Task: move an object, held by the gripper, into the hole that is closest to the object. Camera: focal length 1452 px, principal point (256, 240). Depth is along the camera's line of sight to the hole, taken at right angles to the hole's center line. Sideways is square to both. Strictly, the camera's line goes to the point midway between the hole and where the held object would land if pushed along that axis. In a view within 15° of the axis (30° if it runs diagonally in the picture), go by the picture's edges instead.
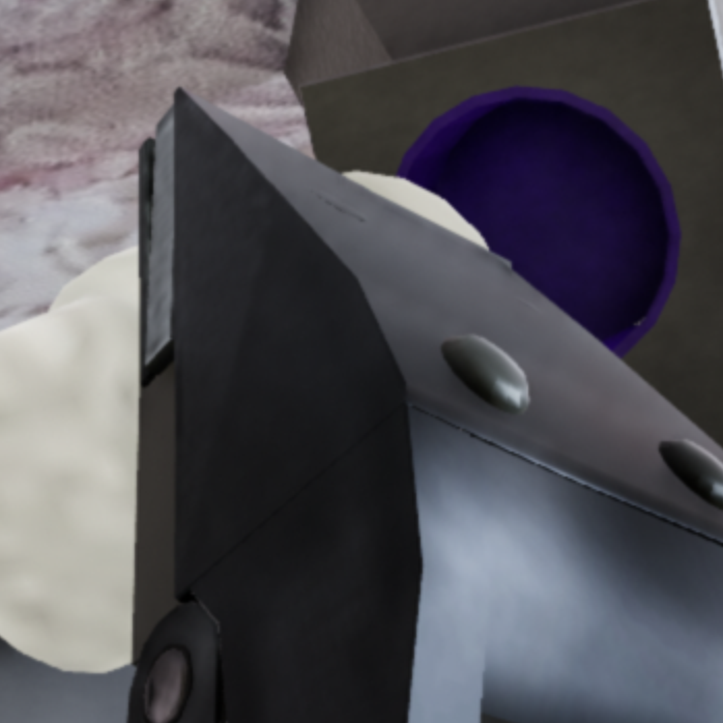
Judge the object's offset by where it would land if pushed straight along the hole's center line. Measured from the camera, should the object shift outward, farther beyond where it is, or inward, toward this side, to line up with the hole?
Inward
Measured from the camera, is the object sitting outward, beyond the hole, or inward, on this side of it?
Outward
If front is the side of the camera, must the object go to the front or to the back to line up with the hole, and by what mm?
To the front, 3.6 mm.
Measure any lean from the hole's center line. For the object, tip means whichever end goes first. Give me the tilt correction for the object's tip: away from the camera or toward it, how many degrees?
Away from the camera, 10.8°
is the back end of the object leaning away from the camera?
yes
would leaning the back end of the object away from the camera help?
no
